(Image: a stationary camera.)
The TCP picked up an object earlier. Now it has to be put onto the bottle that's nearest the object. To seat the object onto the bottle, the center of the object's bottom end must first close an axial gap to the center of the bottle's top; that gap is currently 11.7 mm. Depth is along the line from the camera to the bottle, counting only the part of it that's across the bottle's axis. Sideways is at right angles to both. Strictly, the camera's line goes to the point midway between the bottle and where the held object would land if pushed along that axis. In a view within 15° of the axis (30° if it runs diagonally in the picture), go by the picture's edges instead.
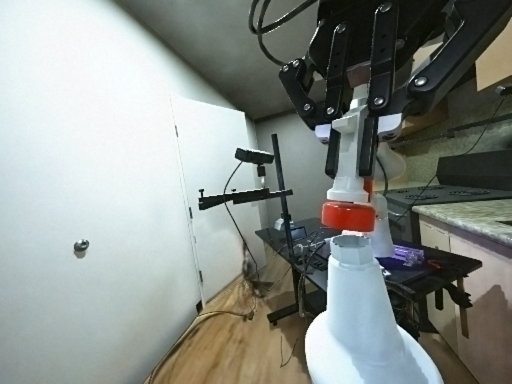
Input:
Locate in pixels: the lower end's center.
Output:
(346, 225)
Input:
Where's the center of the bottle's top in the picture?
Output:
(350, 240)
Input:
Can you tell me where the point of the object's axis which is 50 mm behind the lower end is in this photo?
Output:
(352, 155)
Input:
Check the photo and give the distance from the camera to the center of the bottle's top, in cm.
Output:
14.6 cm
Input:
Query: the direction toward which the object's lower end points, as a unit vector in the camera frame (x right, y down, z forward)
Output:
[-0.06, 1.00, 0.05]
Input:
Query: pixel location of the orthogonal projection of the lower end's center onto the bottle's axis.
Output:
(348, 224)
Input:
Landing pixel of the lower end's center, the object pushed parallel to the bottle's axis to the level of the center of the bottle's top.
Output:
(348, 241)
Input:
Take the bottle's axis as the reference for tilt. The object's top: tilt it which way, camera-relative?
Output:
Toward the camera.
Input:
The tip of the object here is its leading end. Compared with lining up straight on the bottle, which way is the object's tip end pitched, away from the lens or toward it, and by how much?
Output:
Toward the lens, 5.9°
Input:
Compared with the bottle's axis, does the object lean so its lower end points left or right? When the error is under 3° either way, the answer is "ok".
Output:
left
